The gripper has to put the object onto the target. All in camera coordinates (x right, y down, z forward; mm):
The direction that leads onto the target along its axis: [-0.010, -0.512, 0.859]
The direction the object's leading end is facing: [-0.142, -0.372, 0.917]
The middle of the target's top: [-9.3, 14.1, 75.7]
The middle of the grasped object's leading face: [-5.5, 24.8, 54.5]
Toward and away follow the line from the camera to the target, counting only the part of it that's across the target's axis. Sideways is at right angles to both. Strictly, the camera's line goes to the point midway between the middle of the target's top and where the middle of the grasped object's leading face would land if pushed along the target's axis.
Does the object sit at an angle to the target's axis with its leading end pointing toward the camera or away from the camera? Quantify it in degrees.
10° away
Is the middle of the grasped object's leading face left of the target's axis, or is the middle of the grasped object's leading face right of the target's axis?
Right
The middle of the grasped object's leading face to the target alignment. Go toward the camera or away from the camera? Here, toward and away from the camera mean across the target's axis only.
Away
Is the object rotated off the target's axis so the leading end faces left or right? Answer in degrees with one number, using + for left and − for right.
6
